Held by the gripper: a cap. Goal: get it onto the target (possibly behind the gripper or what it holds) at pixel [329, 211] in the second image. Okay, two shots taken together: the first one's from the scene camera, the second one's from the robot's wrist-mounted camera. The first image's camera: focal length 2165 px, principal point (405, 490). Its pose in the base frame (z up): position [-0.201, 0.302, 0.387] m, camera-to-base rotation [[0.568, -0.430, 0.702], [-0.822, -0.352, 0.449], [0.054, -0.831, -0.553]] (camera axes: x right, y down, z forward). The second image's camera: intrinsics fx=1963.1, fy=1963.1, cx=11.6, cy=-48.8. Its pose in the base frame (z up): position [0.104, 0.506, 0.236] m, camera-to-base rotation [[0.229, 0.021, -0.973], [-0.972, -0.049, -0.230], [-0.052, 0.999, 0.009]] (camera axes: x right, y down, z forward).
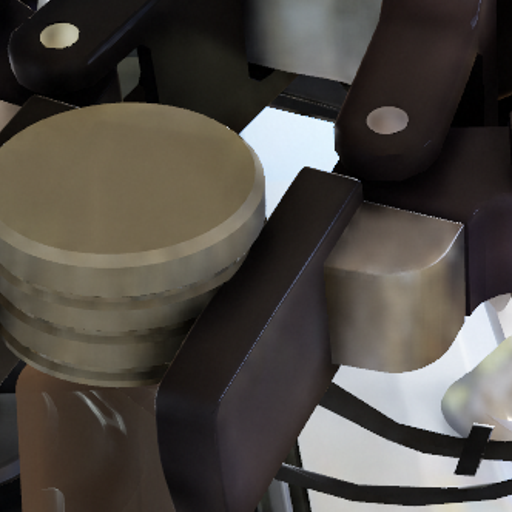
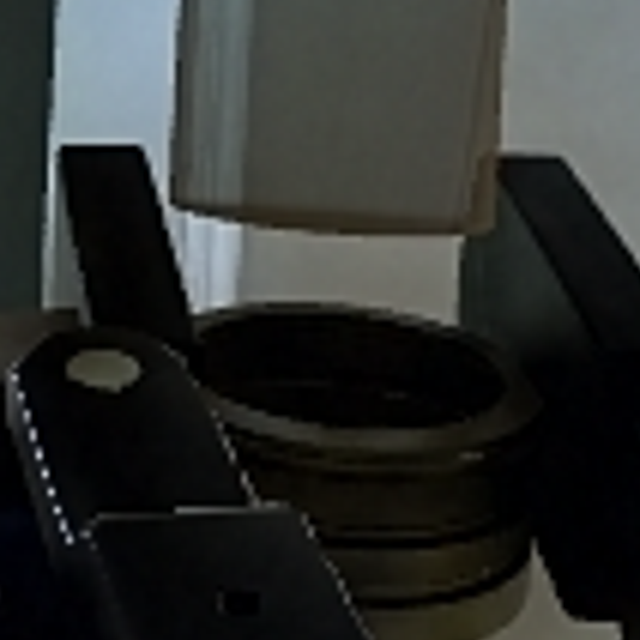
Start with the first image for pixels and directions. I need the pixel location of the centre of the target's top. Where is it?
(124, 385)

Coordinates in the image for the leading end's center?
(132, 301)

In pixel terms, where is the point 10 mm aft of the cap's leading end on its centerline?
(125, 228)

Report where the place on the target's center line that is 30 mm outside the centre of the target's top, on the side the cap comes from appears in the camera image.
(119, 148)

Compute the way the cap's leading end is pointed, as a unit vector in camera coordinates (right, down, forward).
[-0.01, 0.74, 0.67]

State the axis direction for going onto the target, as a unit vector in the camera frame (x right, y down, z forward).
[-0.05, 0.83, 0.55]

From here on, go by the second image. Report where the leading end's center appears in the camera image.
(342, 366)

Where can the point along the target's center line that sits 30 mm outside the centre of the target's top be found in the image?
(308, 596)

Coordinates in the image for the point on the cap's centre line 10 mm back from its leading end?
(333, 486)

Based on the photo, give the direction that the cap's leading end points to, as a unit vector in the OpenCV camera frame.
[0.04, -0.99, -0.16]

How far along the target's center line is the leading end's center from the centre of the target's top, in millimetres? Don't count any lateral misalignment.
12.2 mm

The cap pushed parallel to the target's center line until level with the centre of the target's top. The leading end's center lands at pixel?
(350, 210)

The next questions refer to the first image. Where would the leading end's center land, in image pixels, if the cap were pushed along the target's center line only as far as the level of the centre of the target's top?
(133, 394)

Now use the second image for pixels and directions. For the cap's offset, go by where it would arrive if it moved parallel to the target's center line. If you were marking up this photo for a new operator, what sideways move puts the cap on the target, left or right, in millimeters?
Left, 1.6 mm

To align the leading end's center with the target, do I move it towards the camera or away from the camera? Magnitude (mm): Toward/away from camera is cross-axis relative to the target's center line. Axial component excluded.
1.5 mm towards

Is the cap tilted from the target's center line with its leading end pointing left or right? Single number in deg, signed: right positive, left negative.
0.8

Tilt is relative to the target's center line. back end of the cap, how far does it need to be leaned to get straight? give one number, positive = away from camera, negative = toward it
-8.7°

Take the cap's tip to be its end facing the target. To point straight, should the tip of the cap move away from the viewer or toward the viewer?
away

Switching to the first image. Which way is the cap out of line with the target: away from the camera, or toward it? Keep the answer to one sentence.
It is out of line toward the camera.

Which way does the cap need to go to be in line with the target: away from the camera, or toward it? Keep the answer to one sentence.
It needs to go away from the camera.

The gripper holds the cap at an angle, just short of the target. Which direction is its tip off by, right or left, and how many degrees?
Right, 3.5 degrees
